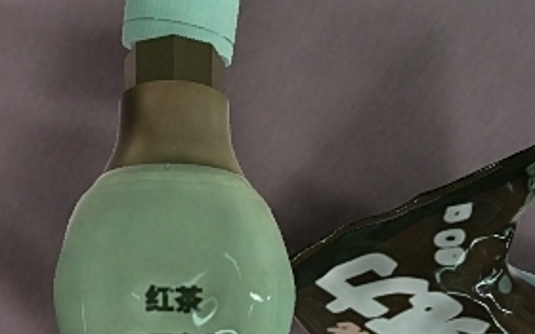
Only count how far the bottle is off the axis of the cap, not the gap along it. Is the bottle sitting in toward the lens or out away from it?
in
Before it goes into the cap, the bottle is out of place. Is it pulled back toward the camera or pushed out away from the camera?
Pulled back
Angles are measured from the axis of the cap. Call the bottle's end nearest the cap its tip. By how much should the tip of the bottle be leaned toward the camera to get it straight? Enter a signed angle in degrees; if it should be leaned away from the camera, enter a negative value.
16°
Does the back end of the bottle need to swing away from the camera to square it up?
Yes
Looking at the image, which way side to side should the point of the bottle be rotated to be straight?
Right
